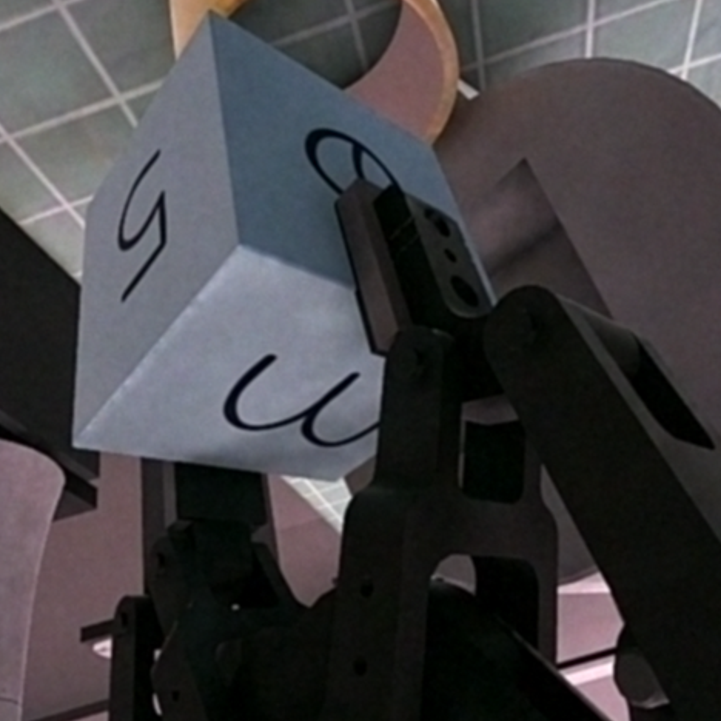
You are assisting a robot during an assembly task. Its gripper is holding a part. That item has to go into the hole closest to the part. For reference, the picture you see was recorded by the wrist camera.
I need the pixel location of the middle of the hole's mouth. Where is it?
(483, 309)
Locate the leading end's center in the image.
(384, 312)
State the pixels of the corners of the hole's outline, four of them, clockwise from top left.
(386, 285), (524, 156), (628, 346), (441, 466)
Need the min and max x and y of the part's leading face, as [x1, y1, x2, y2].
[296, 145, 520, 484]
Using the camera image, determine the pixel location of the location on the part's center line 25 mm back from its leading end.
(310, 284)
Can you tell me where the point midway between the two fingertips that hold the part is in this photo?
(283, 311)
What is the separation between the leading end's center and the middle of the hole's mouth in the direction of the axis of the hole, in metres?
0.0361
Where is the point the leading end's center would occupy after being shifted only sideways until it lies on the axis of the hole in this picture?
(397, 275)
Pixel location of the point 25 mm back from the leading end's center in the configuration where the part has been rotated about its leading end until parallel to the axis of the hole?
(310, 286)
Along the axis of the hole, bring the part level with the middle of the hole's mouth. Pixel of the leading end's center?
(471, 342)
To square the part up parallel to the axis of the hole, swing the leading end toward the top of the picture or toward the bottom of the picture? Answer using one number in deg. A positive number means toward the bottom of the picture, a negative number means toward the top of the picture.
-1
